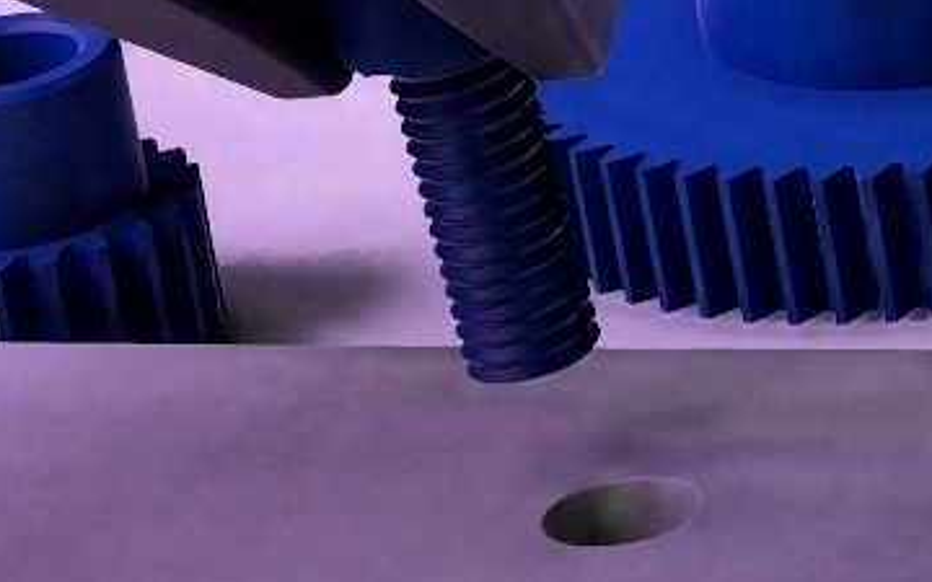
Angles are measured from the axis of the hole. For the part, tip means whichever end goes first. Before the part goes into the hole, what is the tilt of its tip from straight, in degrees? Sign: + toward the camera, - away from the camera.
+2°
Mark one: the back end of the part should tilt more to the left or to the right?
right
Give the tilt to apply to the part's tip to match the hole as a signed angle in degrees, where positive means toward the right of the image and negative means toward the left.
-4°
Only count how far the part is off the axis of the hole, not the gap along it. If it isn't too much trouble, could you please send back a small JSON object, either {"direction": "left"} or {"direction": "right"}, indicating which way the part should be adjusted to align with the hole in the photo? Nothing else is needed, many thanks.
{"direction": "right"}
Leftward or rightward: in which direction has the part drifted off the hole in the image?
Leftward
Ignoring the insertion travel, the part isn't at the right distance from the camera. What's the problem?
It's too far from the camera.
